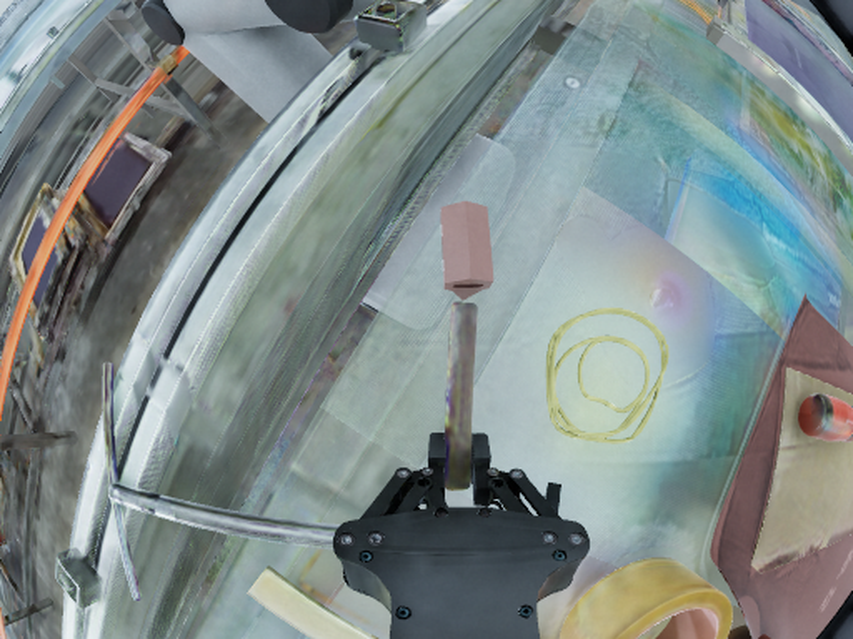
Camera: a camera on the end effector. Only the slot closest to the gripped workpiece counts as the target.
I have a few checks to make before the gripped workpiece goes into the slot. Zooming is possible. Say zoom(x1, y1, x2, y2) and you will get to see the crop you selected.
zoom(380, 240, 550, 410)
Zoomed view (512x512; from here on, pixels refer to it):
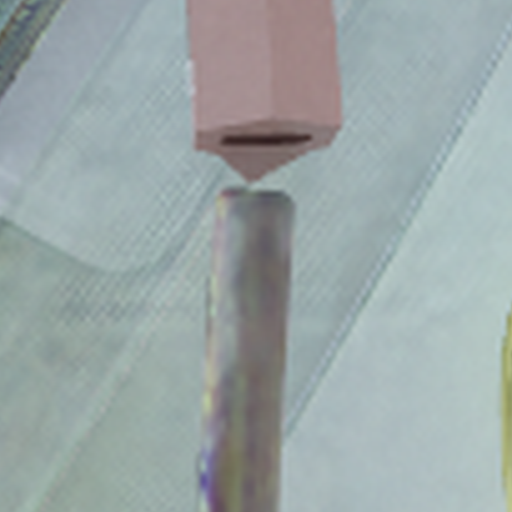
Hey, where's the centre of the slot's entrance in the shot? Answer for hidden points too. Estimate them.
[265, 139]
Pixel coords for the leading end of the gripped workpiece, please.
[254, 190]
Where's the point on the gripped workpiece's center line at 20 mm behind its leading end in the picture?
[250, 316]
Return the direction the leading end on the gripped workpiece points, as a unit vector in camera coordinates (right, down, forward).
[0.04, -0.99, 0.13]
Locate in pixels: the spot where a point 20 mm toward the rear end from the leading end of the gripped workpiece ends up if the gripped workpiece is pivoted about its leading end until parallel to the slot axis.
[260, 315]
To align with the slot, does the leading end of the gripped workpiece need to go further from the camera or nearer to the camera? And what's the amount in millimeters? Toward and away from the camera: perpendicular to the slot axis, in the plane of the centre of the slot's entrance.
Can't tell exactly from this view: probably between 13.0 mm nearer and 1.0 mm further. A closer look or another angle would help.
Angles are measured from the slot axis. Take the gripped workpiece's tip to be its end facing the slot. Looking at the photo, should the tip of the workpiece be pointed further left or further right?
It should be pointed further left.
